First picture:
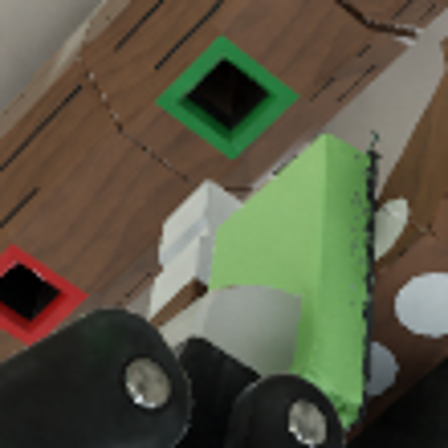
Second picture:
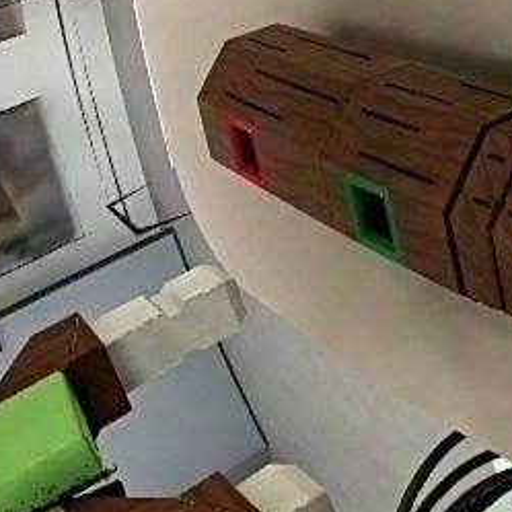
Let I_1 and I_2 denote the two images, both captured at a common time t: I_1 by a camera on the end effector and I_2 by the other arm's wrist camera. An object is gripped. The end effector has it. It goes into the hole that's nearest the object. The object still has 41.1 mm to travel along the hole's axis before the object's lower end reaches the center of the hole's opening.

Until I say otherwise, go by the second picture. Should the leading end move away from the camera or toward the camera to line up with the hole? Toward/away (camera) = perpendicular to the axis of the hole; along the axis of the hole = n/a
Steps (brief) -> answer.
The second picture: leading end at [233, 290], hole at [371, 217]
The first picture: leading end at [214, 209], hole at [227, 99]
Let g be the gap along the axis, d the offset away from the second picture's camera, and s the offset downward in the second picture
s ≈ -0.1 mm
In the second picture it looks 35.9 mm out along the axis: 0.9 g + 0.44 d = 35.9
In the first picture it looks 19.3 mm out along the axis: 0.51 g + 0.85 d + 0.08 s = 19.3
Solving: g = 40.7 mm, d = -1.7 mm
=> away
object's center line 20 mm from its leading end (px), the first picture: [205, 280]
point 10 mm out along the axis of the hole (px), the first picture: [224, 125]
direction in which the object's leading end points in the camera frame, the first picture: [0.02, -0.49, 0.87]
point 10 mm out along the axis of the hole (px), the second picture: [339, 234]
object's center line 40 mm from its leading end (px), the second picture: [80, 373]
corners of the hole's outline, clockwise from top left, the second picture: [350, 183], [382, 198], [394, 251], [362, 234]
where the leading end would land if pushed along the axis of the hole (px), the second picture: [374, 215]
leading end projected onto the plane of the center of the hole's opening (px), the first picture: [228, 90]
